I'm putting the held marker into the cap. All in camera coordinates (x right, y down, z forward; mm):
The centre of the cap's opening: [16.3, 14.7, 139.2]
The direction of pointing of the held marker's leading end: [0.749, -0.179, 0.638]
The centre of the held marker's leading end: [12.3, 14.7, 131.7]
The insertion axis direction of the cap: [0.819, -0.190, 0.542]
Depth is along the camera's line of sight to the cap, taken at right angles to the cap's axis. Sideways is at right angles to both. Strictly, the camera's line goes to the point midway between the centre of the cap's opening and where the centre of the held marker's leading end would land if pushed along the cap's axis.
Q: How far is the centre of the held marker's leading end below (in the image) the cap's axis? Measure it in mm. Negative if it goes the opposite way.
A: -0.2
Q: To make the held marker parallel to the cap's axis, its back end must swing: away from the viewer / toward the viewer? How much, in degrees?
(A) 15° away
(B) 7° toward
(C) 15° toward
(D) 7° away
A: D
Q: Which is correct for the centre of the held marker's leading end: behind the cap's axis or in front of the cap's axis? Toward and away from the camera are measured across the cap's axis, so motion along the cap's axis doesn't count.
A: in front
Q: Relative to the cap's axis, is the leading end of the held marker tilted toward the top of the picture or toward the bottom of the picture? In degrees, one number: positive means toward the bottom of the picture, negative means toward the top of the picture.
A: -1
